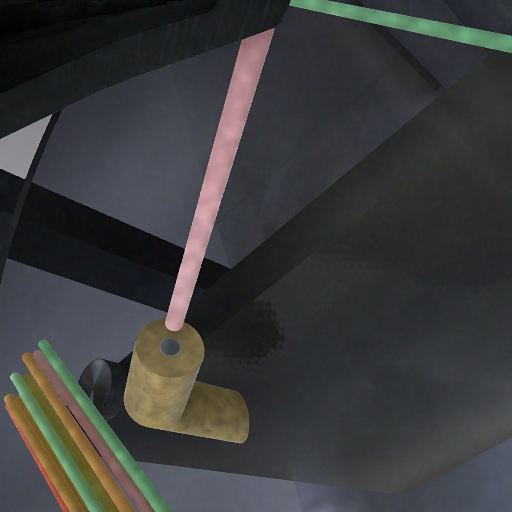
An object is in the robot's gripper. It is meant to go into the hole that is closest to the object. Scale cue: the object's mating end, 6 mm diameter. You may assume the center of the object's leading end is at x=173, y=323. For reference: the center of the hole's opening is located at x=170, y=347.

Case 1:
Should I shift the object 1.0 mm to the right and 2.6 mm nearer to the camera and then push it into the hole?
Yes. It's already straight, so go ahead.
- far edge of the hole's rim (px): x=172, y=339
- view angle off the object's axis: 34°
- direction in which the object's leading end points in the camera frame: [-0.25, 0.62, 0.75]
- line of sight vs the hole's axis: 32°
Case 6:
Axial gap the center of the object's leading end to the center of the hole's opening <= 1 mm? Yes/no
no
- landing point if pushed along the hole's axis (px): x=169, y=340
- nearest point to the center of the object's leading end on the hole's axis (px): x=175, y=330
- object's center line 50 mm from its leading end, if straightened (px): x=201, y=226
